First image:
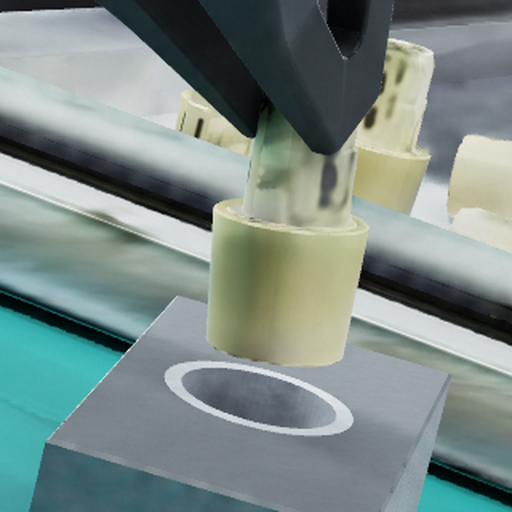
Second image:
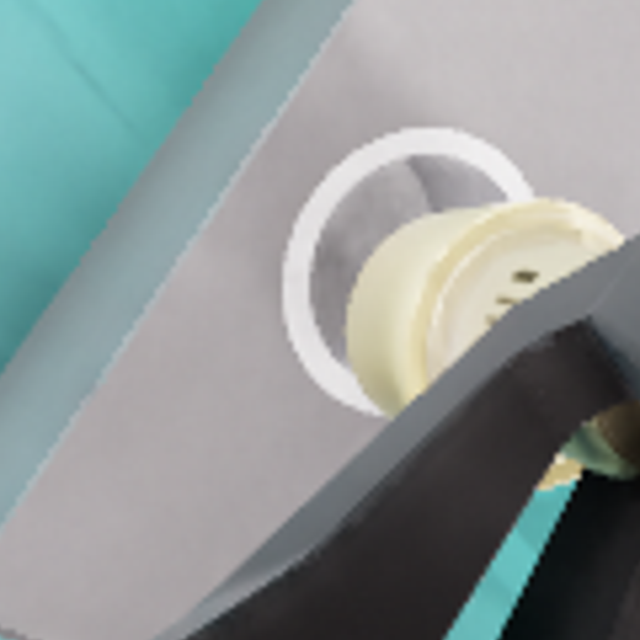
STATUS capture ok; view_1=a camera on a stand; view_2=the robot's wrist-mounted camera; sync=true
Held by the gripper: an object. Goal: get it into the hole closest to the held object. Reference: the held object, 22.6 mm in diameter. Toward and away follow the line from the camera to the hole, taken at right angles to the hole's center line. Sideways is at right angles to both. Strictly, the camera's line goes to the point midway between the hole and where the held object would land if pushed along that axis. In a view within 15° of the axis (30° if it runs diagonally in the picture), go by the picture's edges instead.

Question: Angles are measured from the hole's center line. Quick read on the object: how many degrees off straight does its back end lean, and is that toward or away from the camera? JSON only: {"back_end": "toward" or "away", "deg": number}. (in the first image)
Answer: {"back_end": "away", "deg": 4}
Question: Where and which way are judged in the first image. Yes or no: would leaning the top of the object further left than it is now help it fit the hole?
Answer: no
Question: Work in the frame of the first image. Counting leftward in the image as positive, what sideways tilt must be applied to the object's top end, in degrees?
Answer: -6°
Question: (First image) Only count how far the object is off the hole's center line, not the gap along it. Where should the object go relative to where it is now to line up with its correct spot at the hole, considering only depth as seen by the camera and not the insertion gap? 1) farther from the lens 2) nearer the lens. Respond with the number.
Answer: 1
